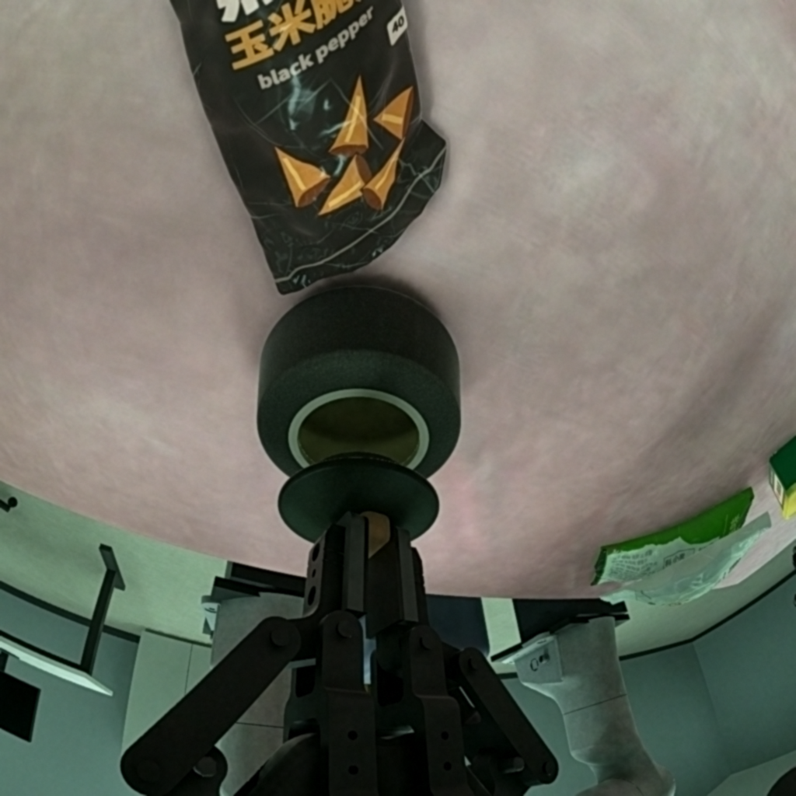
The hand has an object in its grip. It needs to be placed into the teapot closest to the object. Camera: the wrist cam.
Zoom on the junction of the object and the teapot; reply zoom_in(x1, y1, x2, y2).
zoom_in(270, 340, 480, 550)
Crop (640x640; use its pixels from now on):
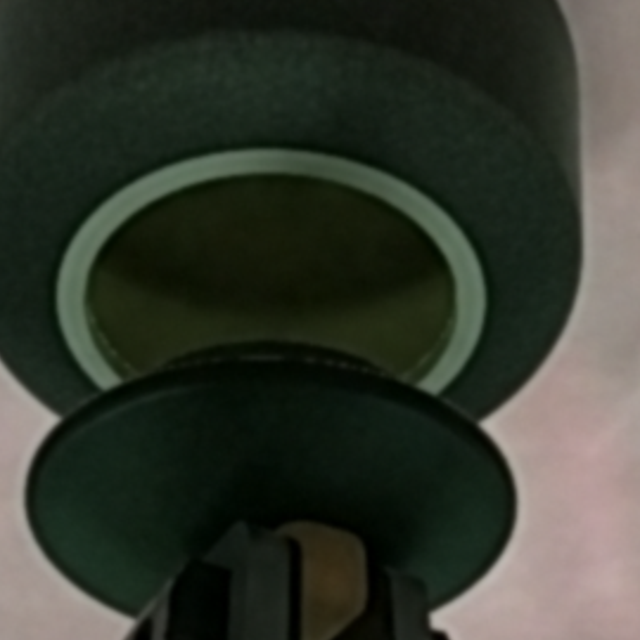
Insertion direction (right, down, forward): [-0.06, -0.64, 0.76]
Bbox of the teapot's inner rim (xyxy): [83, 173, 456, 433]
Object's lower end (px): (271, 446)
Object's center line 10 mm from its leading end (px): (270, 511)
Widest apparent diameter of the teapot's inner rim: 373 px
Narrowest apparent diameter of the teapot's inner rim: 260 px
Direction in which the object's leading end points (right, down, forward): [-0.05, -0.65, 0.76]
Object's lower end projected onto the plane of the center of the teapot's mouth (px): (271, 343)

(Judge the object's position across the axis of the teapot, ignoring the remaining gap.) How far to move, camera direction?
5 mm toward the camera.

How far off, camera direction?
5 mm too far from the camera.

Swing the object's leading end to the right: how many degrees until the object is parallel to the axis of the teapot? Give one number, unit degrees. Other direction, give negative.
-1
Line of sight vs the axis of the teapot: 46°
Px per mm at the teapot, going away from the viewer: 5.1
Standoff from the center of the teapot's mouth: 18 mm
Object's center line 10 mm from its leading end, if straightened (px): (271, 510)
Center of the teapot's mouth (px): (271, 317)
